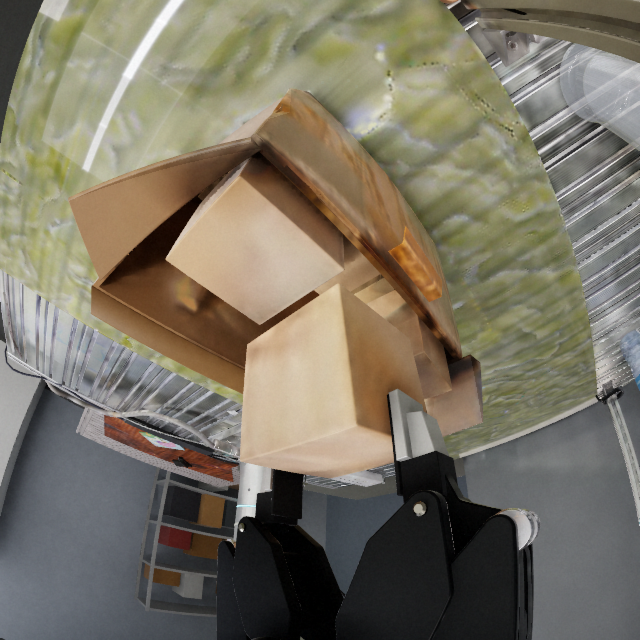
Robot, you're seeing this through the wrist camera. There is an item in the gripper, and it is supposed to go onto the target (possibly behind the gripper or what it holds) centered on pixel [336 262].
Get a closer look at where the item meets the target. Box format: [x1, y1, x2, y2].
[110, 150, 480, 520]
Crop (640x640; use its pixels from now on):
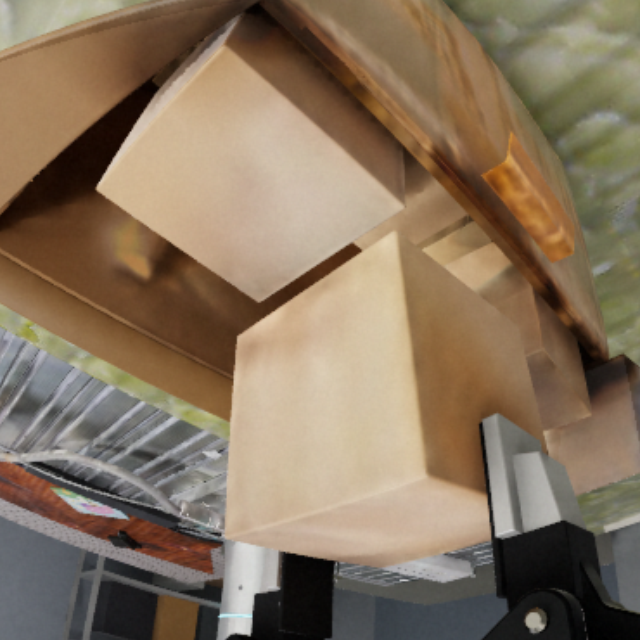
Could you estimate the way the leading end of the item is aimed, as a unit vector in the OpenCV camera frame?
[-0.05, -0.77, 0.63]
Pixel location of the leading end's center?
(379, 331)
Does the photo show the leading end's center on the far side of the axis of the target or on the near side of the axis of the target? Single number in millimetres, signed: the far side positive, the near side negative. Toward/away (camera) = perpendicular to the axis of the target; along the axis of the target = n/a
-7
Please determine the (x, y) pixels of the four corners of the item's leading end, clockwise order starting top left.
(236, 335), (397, 226), (518, 325), (367, 400)
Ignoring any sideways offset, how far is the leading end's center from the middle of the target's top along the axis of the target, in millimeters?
70 mm
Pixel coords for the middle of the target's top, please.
(391, 193)
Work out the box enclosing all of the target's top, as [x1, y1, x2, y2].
[286, 101, 494, 267]
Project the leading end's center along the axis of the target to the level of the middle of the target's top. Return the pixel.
(381, 177)
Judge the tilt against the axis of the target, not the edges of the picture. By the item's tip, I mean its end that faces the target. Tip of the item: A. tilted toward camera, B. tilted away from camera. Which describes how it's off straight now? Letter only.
A
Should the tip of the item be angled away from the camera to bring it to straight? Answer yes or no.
yes
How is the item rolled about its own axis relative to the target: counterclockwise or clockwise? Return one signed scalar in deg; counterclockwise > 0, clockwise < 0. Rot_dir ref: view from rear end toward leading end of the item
+1
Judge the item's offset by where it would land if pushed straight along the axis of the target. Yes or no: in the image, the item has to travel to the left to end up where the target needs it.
No
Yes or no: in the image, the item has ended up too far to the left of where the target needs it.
Yes
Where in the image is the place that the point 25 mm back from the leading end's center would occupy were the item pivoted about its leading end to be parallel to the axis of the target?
(378, 410)
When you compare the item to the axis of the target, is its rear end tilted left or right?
Right
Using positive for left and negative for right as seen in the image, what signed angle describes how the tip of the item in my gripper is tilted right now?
5°
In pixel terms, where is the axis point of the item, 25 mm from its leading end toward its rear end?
(386, 412)
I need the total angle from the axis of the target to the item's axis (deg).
5°
